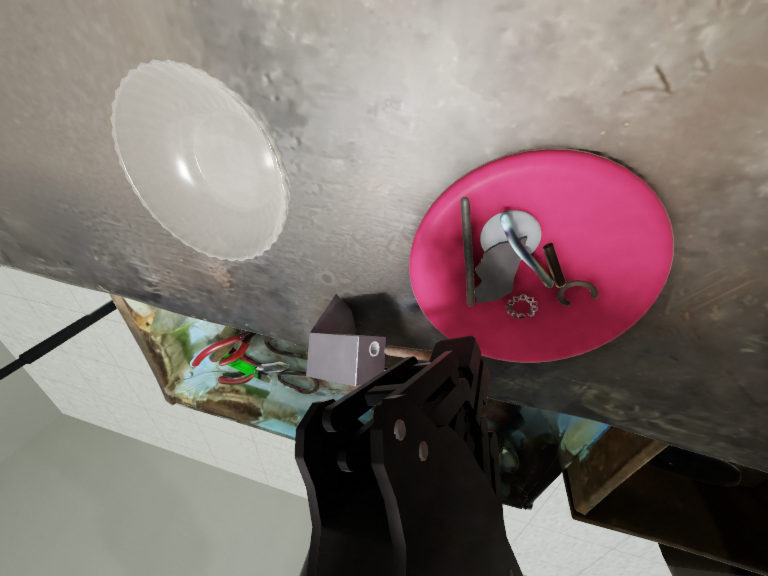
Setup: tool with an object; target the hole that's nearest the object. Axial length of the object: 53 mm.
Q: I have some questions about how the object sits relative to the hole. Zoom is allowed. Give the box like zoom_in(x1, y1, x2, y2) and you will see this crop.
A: zoom_in(340, 300, 440, 400)
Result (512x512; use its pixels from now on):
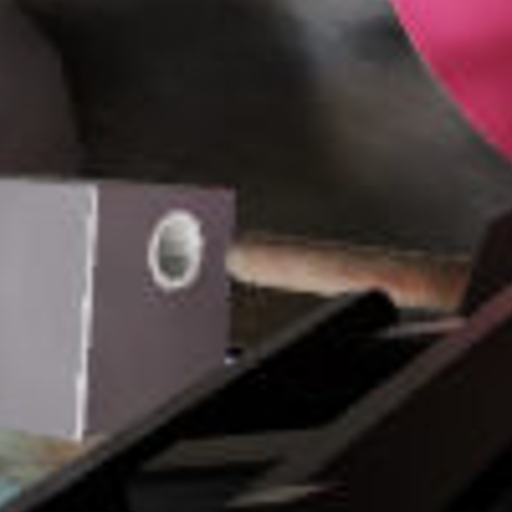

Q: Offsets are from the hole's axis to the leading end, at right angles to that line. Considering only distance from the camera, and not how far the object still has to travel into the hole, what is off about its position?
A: It is too far from the camera

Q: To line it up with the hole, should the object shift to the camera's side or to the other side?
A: the camera's side

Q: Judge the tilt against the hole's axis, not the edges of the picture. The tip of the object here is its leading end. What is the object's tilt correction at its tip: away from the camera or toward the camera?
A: The tip needs 8° toward the camera.

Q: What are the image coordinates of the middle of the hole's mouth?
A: [176, 250]

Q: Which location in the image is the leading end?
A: [231, 255]

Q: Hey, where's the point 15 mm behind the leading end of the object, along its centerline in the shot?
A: [339, 269]

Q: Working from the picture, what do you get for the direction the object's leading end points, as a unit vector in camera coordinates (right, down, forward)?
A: [-0.70, 0.05, 0.71]

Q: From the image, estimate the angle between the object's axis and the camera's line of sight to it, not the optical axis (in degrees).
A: 45

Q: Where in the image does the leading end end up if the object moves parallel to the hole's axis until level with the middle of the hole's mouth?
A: [195, 251]

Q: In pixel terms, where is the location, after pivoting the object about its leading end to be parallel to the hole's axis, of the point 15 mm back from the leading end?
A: [353, 267]
